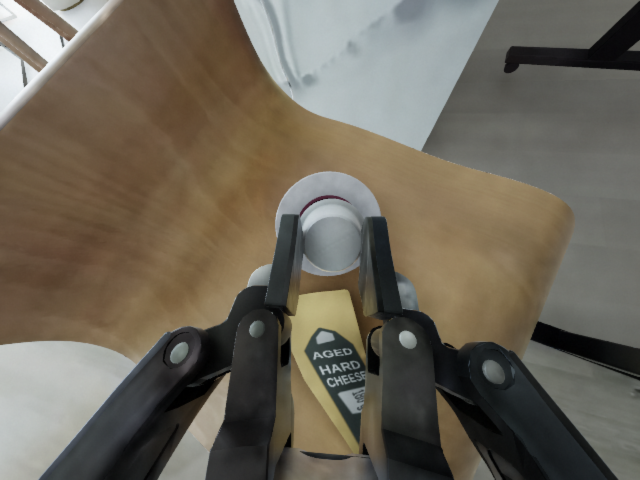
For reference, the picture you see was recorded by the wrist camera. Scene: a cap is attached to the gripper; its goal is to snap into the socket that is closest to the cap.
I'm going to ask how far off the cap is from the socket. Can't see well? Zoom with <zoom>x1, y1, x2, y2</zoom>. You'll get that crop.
<zoom>290, 150, 410, 270</zoom>
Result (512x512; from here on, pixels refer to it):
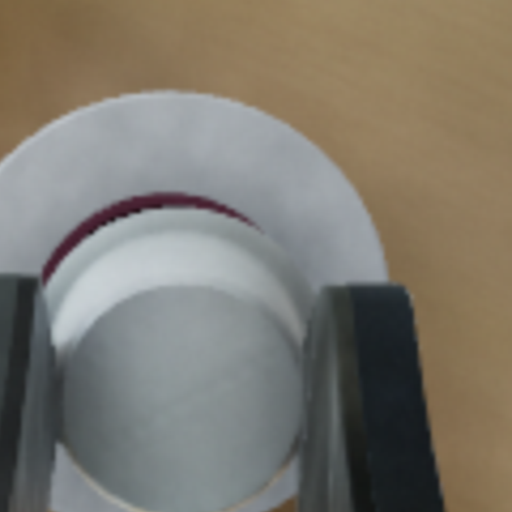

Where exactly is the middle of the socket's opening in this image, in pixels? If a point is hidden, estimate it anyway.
(166, 333)

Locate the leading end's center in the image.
(177, 359)

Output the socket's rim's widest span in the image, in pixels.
250 px

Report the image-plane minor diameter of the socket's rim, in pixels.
243 px

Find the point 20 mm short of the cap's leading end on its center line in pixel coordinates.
(181, 398)

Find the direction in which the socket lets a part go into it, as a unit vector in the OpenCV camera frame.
[-0.03, -0.28, 0.96]

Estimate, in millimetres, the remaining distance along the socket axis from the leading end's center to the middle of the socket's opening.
Can't tell exactly from nearly end-on: about 13 to 27 mm. A side view would settle it.

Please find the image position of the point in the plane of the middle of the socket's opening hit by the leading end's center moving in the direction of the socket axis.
(164, 322)

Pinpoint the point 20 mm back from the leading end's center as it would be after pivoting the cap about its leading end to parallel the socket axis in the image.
(193, 406)

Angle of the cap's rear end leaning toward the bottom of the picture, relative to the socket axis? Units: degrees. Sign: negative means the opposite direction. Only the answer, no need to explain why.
-2

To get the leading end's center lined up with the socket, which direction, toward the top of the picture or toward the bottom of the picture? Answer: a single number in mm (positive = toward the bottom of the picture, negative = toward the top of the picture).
2

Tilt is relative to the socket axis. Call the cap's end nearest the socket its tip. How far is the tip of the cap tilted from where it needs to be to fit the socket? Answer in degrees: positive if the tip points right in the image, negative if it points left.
+4°

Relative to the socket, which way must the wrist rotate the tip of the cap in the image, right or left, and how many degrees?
Left, 4 degrees
